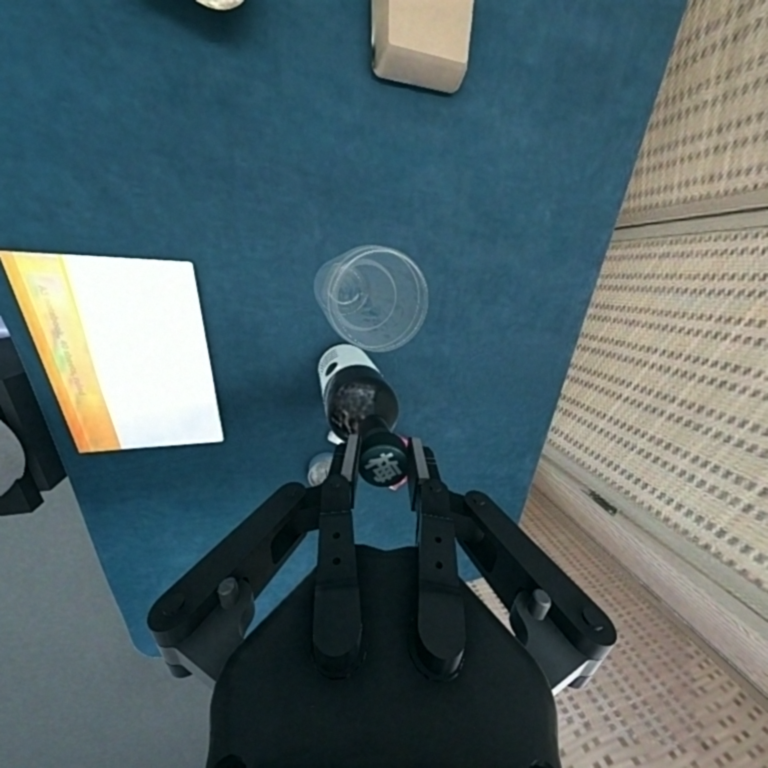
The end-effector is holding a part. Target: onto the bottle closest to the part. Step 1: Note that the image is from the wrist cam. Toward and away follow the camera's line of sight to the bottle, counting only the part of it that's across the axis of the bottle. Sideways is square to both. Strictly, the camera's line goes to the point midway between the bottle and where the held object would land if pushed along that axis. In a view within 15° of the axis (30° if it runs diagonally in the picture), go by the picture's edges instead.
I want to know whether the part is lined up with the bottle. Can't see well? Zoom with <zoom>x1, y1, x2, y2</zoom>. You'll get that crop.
<zoom>310, 370, 440, 500</zoom>
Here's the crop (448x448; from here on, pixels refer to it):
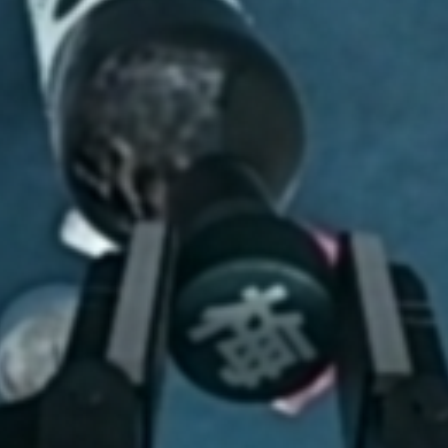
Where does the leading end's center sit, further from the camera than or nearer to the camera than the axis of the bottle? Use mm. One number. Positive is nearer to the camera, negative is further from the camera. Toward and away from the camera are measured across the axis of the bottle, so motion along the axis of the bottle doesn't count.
11
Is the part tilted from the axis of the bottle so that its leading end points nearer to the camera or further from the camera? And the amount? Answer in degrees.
6° further
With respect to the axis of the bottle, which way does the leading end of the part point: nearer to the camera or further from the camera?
further
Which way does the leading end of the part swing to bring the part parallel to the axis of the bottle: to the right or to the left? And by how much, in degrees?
14° left
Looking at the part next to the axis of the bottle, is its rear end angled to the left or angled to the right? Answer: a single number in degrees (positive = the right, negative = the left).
-14
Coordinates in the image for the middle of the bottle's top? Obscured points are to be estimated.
(232, 247)
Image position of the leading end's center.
(253, 283)
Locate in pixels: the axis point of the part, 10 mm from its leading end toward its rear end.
(253, 318)
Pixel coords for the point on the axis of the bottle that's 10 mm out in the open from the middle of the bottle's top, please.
(244, 274)
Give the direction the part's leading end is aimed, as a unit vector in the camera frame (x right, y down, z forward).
[-0.01, -0.36, 0.93]
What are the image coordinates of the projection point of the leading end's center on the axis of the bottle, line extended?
(269, 330)
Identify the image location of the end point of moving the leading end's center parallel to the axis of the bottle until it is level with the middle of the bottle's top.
(217, 204)
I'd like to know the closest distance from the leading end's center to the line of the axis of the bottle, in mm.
12
